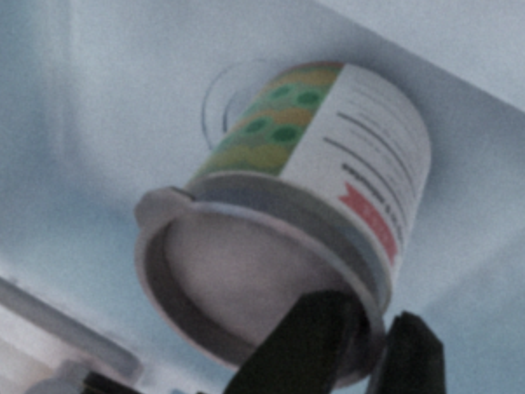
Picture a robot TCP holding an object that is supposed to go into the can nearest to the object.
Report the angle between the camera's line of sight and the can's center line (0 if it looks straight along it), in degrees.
54
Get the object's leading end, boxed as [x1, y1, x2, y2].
[166, 187, 378, 353]
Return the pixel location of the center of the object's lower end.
(265, 280)
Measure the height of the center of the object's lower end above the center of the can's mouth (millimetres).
4.8
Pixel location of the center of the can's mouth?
(272, 265)
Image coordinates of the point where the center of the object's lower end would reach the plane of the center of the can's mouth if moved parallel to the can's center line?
(272, 267)
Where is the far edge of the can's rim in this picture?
(246, 315)
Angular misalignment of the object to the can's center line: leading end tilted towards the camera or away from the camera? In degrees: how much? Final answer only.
4° away
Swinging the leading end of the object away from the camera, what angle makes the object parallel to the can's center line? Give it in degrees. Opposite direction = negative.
-4
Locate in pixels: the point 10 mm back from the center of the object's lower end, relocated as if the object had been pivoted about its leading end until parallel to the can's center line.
(250, 309)
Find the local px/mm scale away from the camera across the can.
2.2
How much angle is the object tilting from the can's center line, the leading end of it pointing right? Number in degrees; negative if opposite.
0
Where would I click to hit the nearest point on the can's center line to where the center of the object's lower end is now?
(265, 278)
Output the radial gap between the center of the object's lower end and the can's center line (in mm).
0.8
